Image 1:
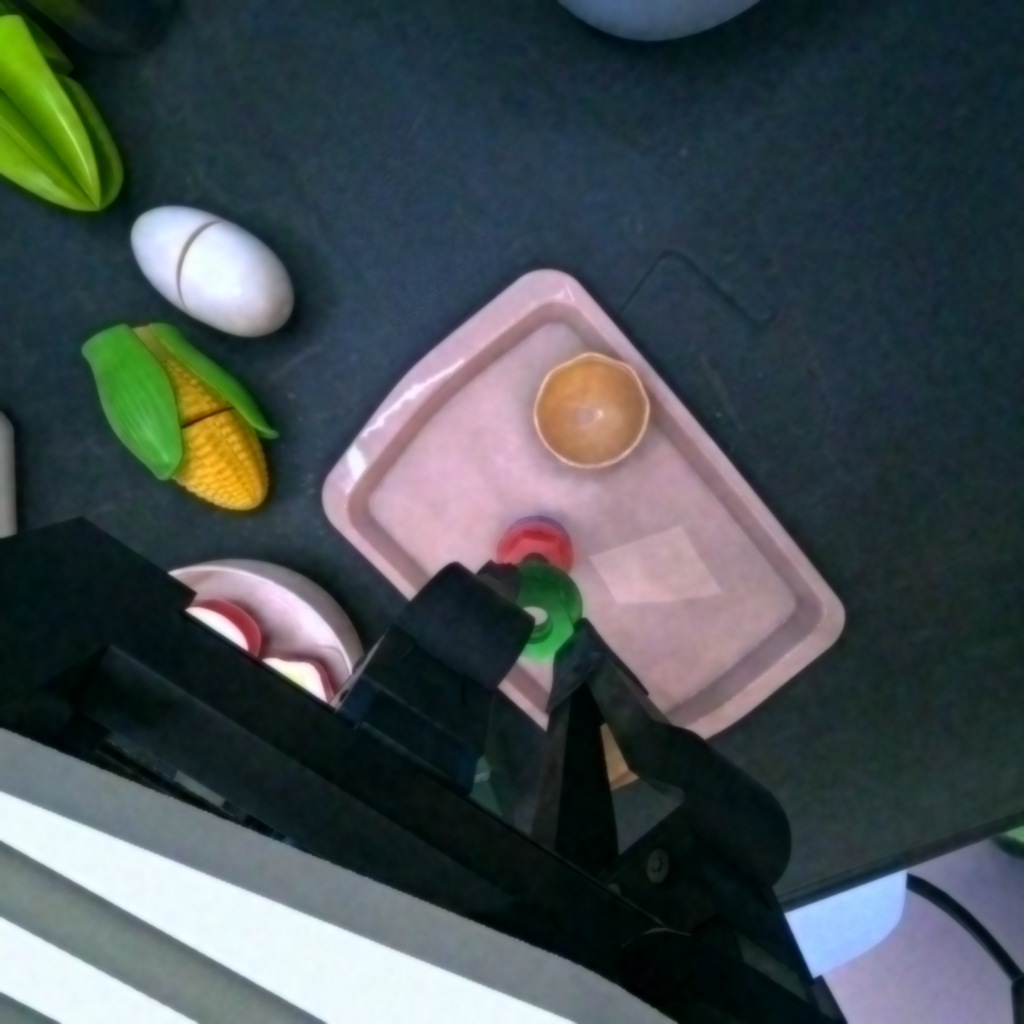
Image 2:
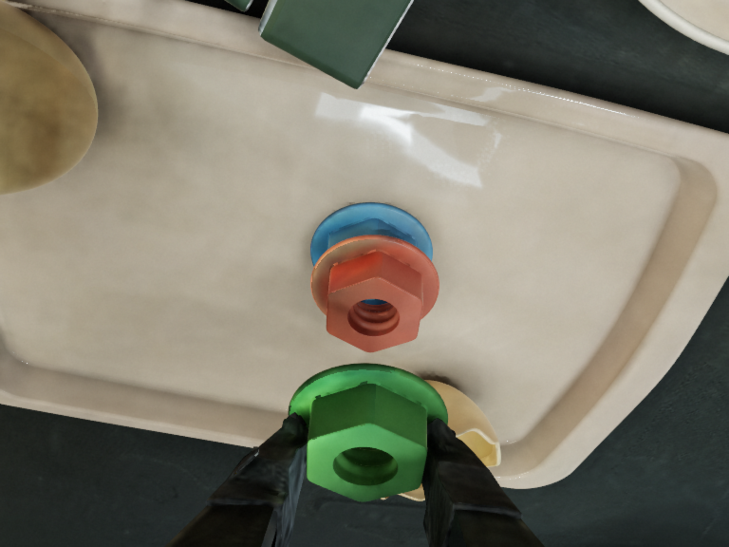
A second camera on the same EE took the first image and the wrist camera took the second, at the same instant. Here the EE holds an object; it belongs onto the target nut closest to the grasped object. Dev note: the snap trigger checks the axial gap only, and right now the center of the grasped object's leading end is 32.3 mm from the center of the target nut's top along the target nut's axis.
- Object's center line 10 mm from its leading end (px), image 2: [366, 453]
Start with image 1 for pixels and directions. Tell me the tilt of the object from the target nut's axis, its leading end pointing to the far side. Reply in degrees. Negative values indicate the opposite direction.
-1
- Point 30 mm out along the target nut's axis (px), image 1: [535, 598]
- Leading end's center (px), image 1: [532, 606]
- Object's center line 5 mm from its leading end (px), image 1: [532, 613]
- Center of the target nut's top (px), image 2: [373, 318]
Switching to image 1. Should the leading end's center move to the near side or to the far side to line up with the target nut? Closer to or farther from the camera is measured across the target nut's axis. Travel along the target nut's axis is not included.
Near side
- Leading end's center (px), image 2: [368, 415]
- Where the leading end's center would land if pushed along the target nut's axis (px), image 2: [372, 312]
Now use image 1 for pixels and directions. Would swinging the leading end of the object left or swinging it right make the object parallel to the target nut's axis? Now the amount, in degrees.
0°
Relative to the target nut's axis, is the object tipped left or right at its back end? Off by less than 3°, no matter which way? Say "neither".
neither
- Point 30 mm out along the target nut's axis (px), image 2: [369, 412]
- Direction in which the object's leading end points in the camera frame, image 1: [0.05, -0.26, 0.97]
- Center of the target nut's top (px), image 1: [535, 567]
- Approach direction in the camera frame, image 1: [0.05, -0.24, 0.97]
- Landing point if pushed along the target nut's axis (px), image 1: [532, 571]
